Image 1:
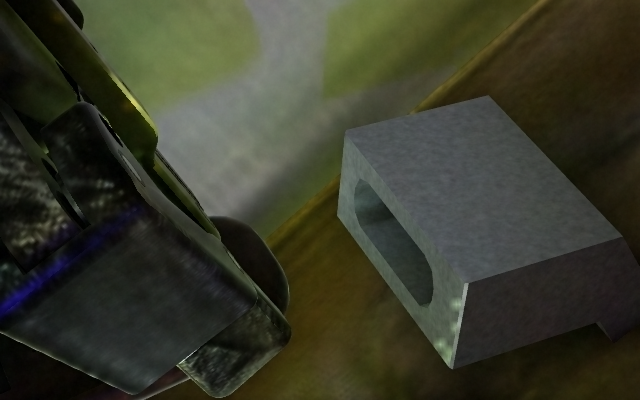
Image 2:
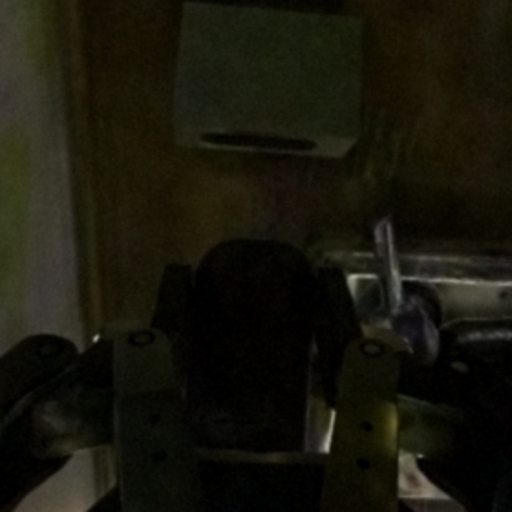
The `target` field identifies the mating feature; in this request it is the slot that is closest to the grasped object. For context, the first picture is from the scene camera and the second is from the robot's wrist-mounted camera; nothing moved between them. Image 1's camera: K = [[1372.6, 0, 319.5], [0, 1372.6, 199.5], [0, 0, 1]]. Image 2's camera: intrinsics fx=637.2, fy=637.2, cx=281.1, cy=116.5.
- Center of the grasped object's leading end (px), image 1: (274, 258)
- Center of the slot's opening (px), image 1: (392, 241)
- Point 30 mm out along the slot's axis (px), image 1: (274, 274)
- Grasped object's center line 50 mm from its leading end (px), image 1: (61, 353)
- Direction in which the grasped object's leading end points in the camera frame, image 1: [0.89, -0.39, 0.24]
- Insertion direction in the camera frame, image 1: [0.90, -0.24, 0.37]
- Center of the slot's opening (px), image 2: (258, 142)
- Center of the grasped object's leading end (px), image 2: (258, 238)
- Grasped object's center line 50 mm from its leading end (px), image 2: (245, 412)
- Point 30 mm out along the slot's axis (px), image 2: (251, 236)
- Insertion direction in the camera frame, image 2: [0.05, -0.96, 0.29]
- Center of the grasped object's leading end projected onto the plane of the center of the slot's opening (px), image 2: (264, 137)
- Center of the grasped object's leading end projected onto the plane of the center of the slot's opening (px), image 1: (398, 224)
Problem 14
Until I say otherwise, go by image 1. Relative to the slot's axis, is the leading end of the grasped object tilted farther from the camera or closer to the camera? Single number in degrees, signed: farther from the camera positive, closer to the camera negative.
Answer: -8
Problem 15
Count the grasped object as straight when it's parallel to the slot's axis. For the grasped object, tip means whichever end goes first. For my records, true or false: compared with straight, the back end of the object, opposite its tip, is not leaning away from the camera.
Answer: False
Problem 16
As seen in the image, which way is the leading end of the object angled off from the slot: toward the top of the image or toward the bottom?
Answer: top
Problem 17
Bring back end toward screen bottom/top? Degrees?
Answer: Toward screen top, 8°
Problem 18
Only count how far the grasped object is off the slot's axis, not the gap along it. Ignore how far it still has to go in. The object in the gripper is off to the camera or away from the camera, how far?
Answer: To the camera, 6 mm.
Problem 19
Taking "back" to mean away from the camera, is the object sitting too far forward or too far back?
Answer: too far forward
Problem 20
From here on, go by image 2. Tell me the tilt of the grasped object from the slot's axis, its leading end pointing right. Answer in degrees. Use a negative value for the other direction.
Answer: 0
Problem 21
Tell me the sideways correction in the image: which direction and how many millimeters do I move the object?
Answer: Left, 2 mm
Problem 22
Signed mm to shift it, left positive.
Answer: 2 mm
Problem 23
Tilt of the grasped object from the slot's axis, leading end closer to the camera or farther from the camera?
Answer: Closer
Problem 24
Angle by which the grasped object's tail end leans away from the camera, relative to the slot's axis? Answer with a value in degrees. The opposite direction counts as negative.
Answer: 12
